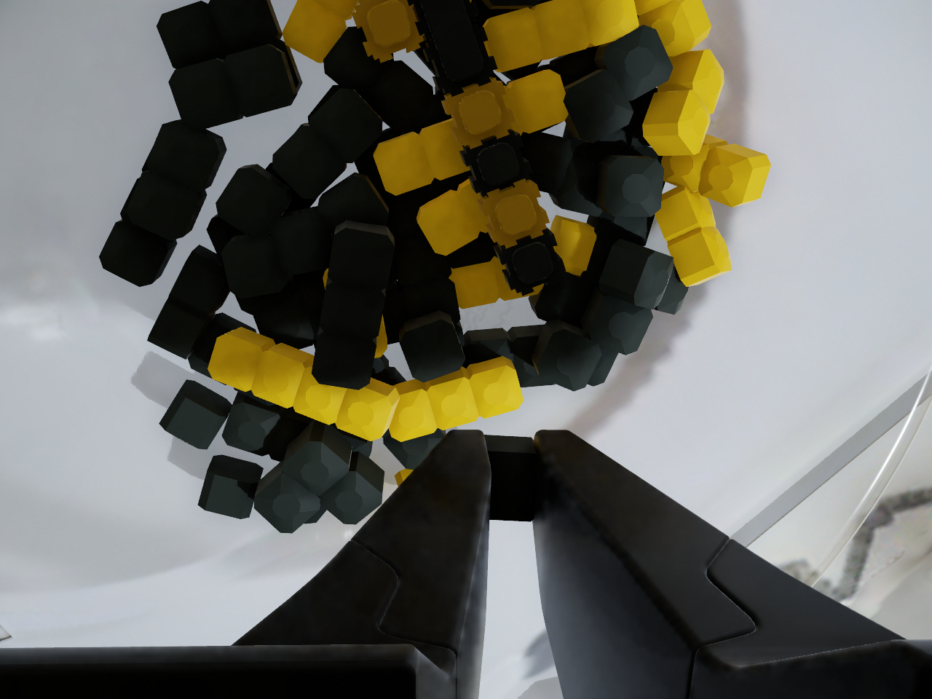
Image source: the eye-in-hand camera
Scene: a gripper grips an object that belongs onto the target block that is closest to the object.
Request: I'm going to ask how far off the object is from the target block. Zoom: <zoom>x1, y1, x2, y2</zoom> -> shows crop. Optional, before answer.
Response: <zoom>300, 270, 610, 580</zoom>
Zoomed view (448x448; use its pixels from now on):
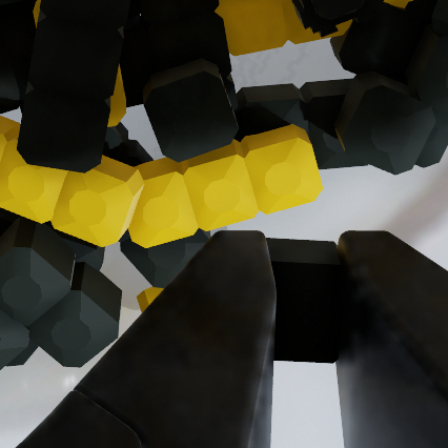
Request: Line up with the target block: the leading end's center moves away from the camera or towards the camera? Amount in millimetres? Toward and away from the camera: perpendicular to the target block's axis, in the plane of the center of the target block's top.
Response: Away, 0.5 mm
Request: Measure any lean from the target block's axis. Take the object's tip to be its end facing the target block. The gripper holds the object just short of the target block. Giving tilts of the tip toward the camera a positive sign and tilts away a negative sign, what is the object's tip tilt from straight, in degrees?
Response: -4°
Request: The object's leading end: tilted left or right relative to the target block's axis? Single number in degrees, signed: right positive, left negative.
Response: +1
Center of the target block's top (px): (223, 196)
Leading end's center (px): (295, 286)
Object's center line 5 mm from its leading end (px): (301, 306)
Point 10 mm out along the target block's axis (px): (230, 229)
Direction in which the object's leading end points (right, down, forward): [-0.04, -0.21, 0.98]
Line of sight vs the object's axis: 20°
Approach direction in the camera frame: [-0.09, -0.27, 0.96]
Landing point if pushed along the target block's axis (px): (261, 180)
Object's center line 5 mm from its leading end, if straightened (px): (303, 310)
